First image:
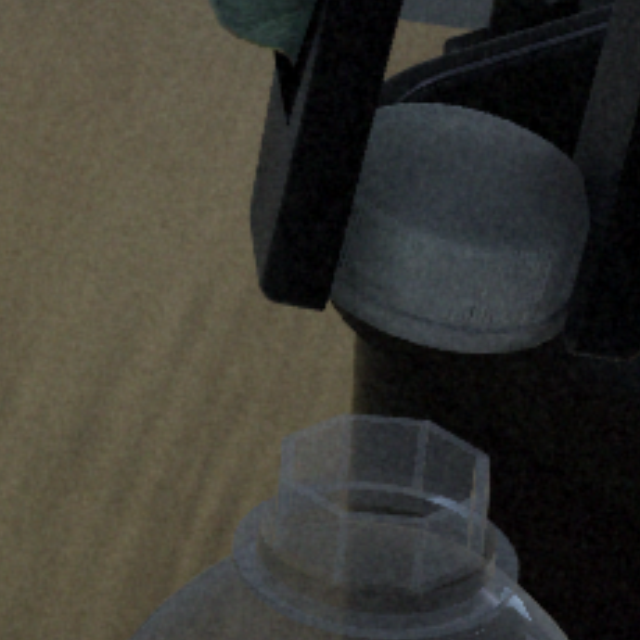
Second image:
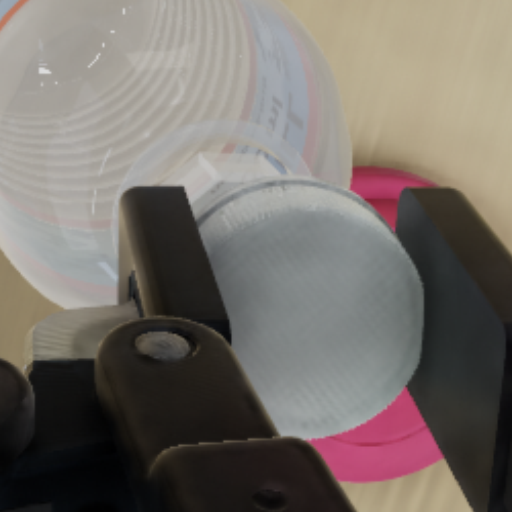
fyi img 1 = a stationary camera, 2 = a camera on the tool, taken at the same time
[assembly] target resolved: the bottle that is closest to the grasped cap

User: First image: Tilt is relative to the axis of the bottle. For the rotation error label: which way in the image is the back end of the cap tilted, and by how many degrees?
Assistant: Right, 8°
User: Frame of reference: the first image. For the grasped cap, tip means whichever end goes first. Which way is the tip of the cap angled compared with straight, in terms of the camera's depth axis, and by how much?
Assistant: Away from the camera, 4°
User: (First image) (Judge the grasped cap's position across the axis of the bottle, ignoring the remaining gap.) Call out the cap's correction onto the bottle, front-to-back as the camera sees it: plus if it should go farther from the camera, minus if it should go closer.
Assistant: +5 mm
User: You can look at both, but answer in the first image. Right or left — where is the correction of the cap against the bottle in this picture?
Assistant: Left
